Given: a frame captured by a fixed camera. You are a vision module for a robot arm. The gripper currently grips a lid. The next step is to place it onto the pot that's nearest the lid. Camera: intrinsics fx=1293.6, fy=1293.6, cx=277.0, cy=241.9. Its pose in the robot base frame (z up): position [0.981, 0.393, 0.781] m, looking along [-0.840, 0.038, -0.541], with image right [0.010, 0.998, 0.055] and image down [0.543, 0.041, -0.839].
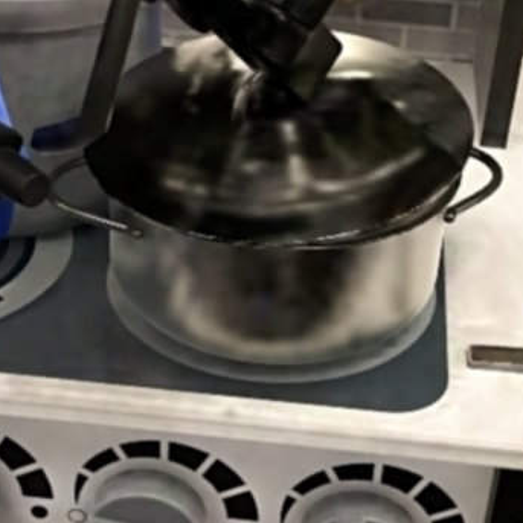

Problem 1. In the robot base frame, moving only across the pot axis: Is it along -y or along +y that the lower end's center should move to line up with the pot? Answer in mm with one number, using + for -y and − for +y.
-2.7
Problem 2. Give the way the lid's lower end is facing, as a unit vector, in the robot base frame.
[-0.09, 0.08, -0.99]
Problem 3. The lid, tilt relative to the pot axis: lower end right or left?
Right
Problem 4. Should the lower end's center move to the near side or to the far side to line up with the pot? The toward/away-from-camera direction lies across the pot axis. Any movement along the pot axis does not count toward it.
Far side
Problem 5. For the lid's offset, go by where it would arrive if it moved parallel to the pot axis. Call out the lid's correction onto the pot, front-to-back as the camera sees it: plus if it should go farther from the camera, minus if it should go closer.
+26.1 mm
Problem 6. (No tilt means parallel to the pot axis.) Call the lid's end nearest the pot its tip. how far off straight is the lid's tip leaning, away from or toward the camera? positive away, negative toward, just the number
+5.4°
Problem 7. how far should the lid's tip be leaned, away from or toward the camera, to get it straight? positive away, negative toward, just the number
-5.4°
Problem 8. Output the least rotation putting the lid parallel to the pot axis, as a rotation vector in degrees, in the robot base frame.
[-5, -5, 0]
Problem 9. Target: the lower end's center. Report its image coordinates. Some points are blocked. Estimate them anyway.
[277, 126]
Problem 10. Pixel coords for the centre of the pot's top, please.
[281, 149]
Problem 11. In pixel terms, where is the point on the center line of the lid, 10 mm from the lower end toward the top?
[276, 99]
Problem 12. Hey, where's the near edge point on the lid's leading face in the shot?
[271, 247]
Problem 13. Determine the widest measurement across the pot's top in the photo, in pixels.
366
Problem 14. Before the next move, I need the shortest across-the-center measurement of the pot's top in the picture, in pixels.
176
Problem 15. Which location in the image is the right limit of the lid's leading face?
[473, 126]
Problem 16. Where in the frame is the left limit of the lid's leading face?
[84, 127]
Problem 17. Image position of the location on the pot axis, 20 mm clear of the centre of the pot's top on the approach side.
[284, 95]
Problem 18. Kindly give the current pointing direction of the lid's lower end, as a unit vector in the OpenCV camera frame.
[0.03, 0.79, 0.62]
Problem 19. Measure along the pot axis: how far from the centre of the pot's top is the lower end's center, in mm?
22.0 mm
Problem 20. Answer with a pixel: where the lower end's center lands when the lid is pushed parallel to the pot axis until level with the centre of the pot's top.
[273, 188]
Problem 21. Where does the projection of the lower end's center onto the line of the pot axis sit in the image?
[285, 89]
